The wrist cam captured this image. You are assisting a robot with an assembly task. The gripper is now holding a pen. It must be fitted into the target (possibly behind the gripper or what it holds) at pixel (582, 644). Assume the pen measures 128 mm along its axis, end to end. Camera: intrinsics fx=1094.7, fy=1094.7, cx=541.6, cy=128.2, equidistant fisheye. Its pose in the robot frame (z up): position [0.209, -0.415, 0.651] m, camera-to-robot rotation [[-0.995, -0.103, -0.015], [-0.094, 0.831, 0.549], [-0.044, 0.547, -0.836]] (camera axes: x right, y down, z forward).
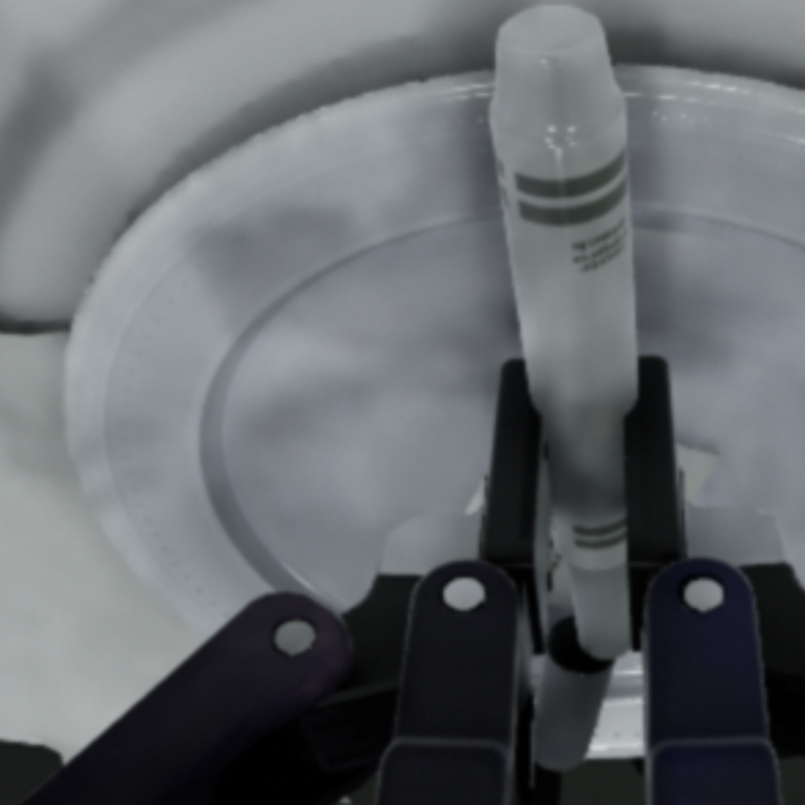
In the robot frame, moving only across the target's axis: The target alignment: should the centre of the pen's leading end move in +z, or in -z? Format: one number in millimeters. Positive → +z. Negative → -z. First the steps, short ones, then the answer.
Move right ≈ -4.1 mm, along [-0.98, -0.01, 0.19]
Move away from the camera ≈ 5.2 mm, along [-0.19, 0.04, -0.98]
z: -4.1 × 0.19 + 5.2 × -0.98 = -5.9 mm
Answer: -5.9
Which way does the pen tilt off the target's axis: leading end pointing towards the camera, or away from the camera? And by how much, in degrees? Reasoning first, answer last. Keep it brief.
Leading end at x=607, y=633
50 mm back along its center line: x=593, y=483
If it were straight, that would be at x=652, y=457
The difference has a component of 33.2 px towards the camera
At about 4.88 px/mm, that's 33.2 / 4.88 = 6.8 mm
Its back end leans asin(6.8 / 50) = 8° that way, so its leading end points away from the camera
Answer: 8° away
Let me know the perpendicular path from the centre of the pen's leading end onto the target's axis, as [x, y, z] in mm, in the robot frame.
[3.0, 0.3, -5.9]
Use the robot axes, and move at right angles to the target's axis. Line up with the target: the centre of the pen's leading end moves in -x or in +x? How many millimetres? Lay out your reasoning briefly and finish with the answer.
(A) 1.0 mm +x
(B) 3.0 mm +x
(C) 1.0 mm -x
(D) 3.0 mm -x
Move right ≈ -4.1 mm, along [-0.98, -0.01, 0.19]
Move away from the camera ≈ 5.2 mm, along [-0.19, 0.04, -0.98]
x: -4.1 × -0.98 + 5.2 × -0.19 = 3.0 mm
Answer: B
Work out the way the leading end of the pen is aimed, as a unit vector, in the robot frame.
[-0.18, 0.98, -0.06]
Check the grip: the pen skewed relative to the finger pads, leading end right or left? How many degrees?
1° right
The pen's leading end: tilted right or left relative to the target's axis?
Right
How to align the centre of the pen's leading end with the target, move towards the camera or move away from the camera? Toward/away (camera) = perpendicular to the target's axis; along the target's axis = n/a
Away
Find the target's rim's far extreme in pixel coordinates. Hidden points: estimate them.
x=590, y=616
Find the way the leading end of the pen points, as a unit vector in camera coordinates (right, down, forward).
[0.09, 0.80, 0.59]
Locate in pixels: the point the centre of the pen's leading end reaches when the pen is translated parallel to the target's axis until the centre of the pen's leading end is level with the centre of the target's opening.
x=597, y=670
